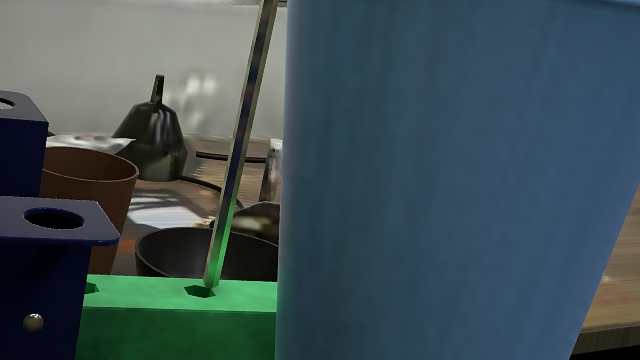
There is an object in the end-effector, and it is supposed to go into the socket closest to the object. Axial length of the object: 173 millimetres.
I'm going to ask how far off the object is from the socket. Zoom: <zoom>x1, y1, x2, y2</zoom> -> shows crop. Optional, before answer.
<zoom>150, 180, 300, 330</zoom>
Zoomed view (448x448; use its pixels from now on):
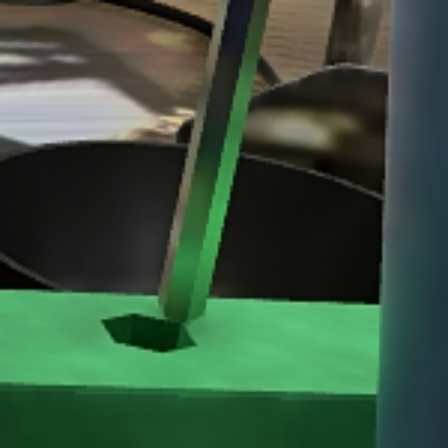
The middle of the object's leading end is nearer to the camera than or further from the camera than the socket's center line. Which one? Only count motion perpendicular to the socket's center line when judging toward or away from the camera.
Further
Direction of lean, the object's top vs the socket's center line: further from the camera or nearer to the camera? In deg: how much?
4° nearer
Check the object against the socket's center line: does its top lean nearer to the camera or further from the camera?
Nearer
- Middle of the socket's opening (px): [148, 333]
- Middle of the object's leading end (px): [179, 315]
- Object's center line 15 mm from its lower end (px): [206, 170]
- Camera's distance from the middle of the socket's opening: 33.9 cm
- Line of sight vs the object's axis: 65°
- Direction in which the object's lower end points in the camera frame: [-0.20, 0.92, 0.33]
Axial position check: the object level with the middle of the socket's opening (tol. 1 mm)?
Yes
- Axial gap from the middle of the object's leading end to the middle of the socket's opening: 0.03 cm
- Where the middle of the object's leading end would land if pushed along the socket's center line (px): [178, 318]
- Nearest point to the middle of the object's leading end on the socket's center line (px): [149, 330]
